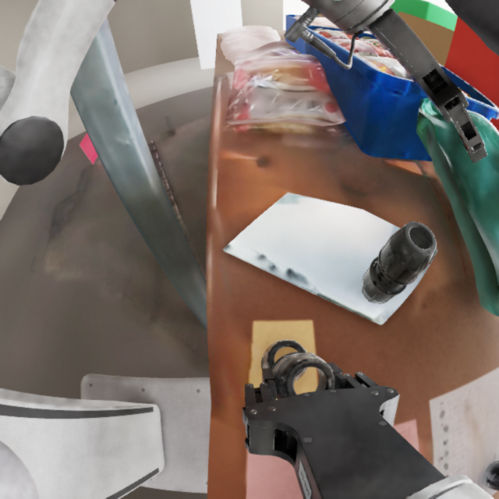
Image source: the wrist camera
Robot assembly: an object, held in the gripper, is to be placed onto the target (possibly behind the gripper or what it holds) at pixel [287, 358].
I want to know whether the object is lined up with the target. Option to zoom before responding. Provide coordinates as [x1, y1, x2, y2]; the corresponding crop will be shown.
[230, 300, 380, 450]
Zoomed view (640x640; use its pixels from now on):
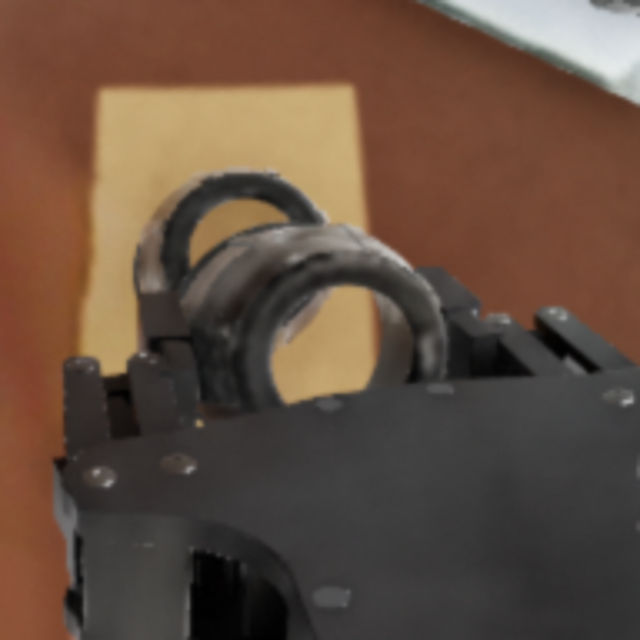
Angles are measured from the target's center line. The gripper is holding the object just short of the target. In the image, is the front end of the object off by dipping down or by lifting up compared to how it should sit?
up
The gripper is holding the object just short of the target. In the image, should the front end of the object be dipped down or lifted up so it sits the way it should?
down
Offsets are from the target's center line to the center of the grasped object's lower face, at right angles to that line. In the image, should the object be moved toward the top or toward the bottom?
Top
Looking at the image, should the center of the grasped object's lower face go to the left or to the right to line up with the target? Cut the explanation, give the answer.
left
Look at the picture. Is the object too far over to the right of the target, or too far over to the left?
right
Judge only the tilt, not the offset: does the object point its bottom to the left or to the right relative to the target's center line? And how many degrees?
left, 5°
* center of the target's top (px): (246, 251)
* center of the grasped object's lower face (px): (284, 336)
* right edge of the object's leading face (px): (398, 326)
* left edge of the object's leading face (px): (164, 343)
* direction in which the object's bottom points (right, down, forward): [-0.03, 0.43, 0.90]
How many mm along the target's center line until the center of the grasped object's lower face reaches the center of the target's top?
Unclear when looking along the axis: roughly 0 to 13 mm. A side view would settle it.
